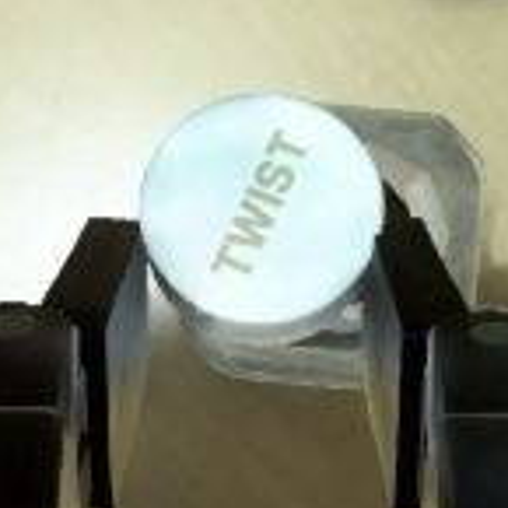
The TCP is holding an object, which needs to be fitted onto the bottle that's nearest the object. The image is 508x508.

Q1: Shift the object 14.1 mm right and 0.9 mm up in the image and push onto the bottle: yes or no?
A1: No. Swing the object's tail end 7° down in the image, pivoting on its leading end. Then make that move, and slide it straight on.

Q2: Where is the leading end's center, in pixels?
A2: (262,236)

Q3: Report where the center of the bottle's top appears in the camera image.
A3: (359,231)

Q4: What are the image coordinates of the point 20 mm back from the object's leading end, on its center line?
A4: (259,209)

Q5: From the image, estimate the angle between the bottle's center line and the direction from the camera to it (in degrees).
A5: 6°

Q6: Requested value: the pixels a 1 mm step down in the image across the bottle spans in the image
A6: 6.7

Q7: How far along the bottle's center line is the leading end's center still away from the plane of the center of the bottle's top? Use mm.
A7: Can't tell exactly when looking along the axis: roughly 1 to 17 mm. A look from the side would help.

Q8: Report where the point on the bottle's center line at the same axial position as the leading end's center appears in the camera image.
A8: (363,229)

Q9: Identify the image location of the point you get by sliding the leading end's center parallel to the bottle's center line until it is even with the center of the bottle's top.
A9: (262,238)
